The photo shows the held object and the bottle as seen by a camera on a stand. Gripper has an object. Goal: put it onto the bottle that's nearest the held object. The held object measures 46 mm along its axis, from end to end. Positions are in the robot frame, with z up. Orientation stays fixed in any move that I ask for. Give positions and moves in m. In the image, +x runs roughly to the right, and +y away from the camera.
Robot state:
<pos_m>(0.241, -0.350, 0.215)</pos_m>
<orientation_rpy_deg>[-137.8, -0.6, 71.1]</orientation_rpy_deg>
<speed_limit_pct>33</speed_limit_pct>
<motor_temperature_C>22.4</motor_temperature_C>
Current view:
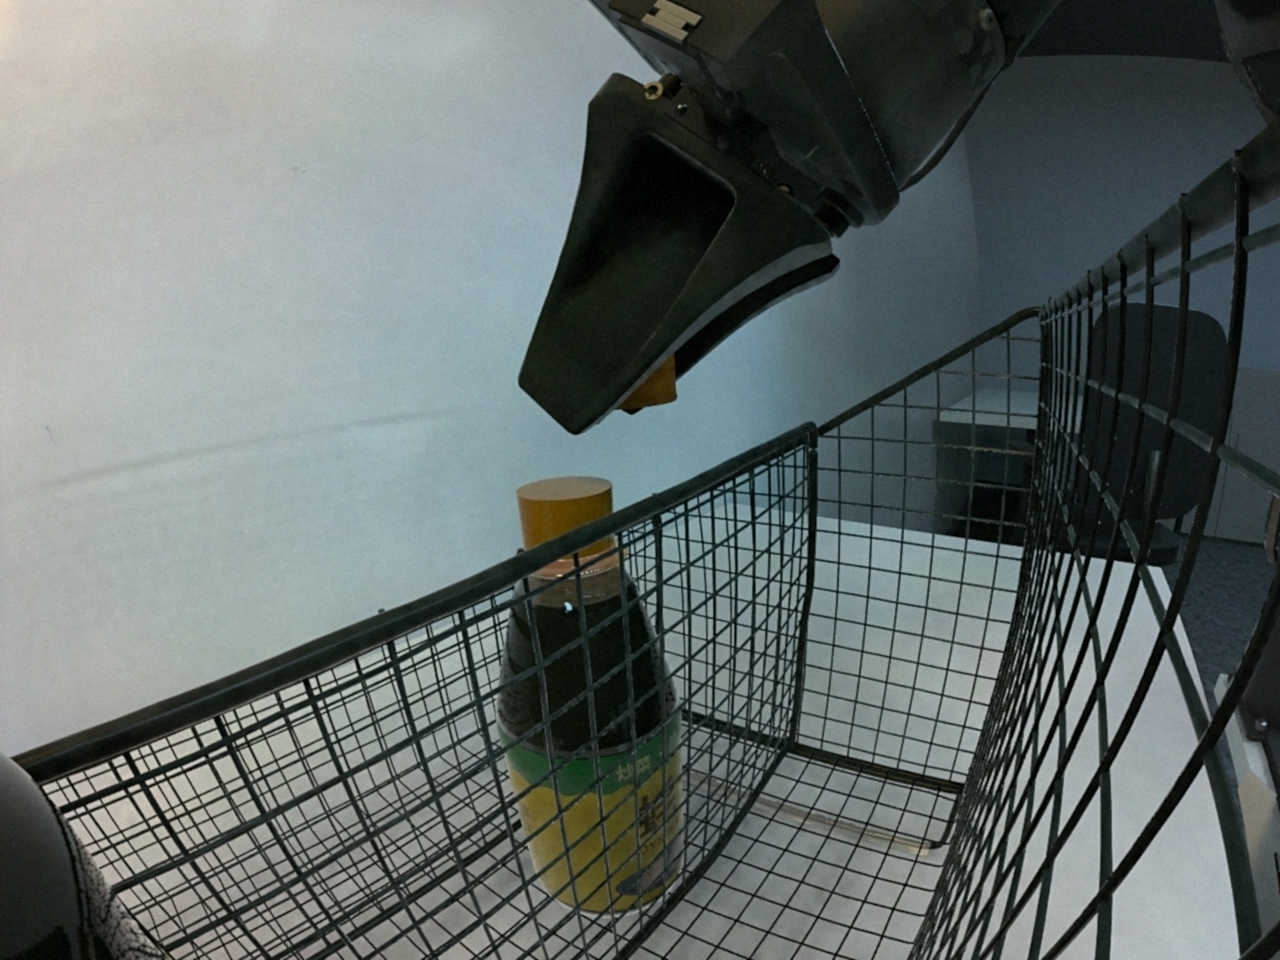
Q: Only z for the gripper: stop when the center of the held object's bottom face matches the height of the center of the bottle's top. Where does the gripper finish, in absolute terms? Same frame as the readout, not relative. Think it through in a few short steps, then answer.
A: Now at (0.241, -0.350, 0.215)
Move by (0.000, 0.000, -0.020)
x: 0.241 + 0.000 = 0.241
y: -0.350 + 0.000 = -0.350
z: 0.215 - 0.020 = 0.195
=> (0.241, -0.350, 0.195)
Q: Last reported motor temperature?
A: 22.4 C
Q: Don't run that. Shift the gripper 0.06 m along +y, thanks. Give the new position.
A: (0.241, -0.290, 0.215)
